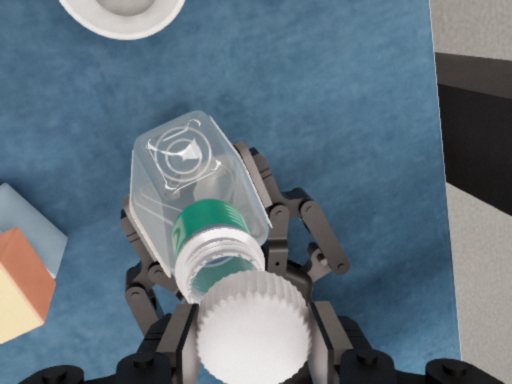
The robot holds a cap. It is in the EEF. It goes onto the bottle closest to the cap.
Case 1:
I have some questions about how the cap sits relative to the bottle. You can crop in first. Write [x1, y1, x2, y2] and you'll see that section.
[100, 144, 340, 384]
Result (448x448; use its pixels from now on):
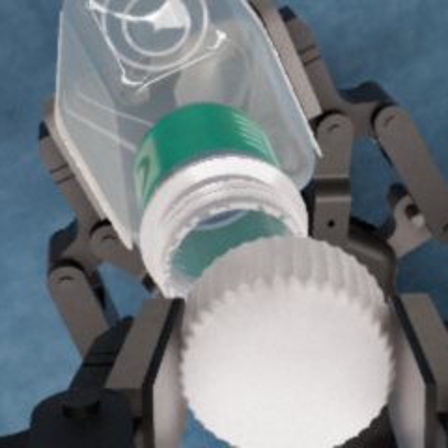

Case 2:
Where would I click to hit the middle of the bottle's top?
[237, 268]

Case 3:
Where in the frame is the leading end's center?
[285, 323]

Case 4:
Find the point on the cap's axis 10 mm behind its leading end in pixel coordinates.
[286, 359]

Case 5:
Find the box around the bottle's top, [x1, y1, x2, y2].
[163, 202, 307, 331]

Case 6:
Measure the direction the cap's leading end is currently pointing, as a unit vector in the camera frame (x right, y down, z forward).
[-0.01, -0.35, 0.94]

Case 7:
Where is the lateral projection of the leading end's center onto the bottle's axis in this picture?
[262, 344]

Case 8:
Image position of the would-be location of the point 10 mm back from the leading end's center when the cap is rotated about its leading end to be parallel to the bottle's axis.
[299, 358]

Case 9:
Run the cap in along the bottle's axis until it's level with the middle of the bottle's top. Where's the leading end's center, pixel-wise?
[256, 251]

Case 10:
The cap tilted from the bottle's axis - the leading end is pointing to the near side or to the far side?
far side

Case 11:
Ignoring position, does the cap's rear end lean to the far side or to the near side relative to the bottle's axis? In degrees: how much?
near side, 4 deg

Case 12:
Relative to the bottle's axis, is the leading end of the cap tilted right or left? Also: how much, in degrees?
right, 12 deg

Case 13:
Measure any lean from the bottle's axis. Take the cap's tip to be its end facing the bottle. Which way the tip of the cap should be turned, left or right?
It should be turned to the left.

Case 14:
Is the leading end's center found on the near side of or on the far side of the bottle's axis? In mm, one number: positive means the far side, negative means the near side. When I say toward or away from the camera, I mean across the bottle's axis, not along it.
-2
